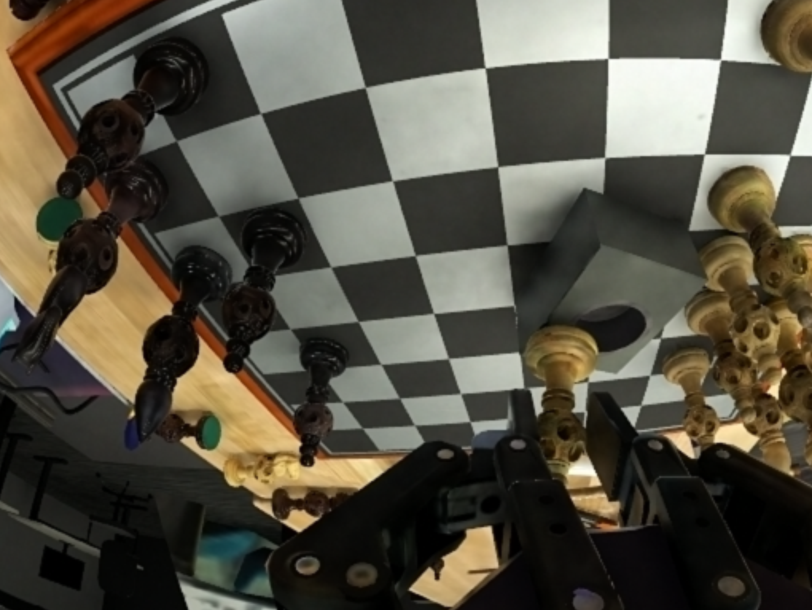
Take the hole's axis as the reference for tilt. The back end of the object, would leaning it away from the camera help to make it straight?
Yes

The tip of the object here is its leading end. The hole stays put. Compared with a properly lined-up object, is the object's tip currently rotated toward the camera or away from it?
The tip is rotated 4° away from the camera.

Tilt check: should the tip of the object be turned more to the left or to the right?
left

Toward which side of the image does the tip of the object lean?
Right

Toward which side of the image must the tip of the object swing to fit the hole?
Left

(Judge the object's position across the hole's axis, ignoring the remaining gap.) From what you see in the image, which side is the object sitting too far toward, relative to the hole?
The left

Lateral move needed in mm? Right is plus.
20 mm

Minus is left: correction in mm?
20 mm
